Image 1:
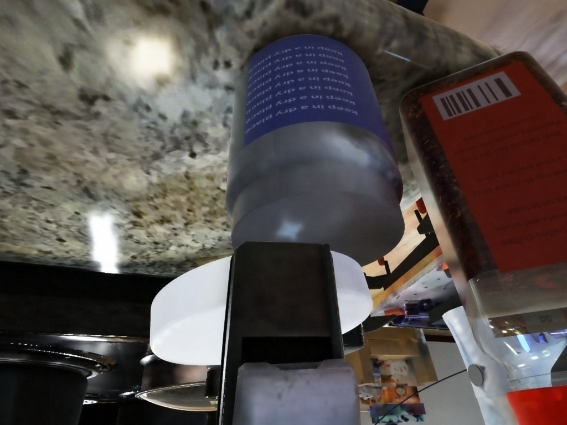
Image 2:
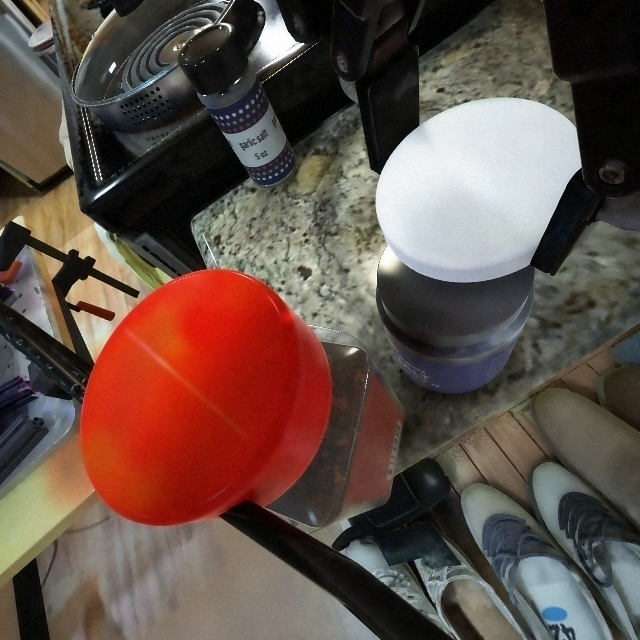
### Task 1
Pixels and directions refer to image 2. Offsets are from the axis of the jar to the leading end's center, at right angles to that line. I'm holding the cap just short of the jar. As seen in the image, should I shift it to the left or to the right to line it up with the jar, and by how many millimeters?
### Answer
To the left, 6.4 mm
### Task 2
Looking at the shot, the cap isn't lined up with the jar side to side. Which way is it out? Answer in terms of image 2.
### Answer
Right
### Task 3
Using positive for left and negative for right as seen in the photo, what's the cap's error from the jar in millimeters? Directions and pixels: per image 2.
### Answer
-6.4 mm
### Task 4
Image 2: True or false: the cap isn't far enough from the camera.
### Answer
False
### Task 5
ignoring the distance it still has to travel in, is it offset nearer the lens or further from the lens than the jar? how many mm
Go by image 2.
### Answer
further from the lens, 18.2 mm
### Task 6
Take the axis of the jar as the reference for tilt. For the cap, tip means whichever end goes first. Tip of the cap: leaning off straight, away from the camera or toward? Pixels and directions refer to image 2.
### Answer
Away
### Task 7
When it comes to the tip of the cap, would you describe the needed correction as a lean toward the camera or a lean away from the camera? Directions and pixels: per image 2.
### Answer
Toward
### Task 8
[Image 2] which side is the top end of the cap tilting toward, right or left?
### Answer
left
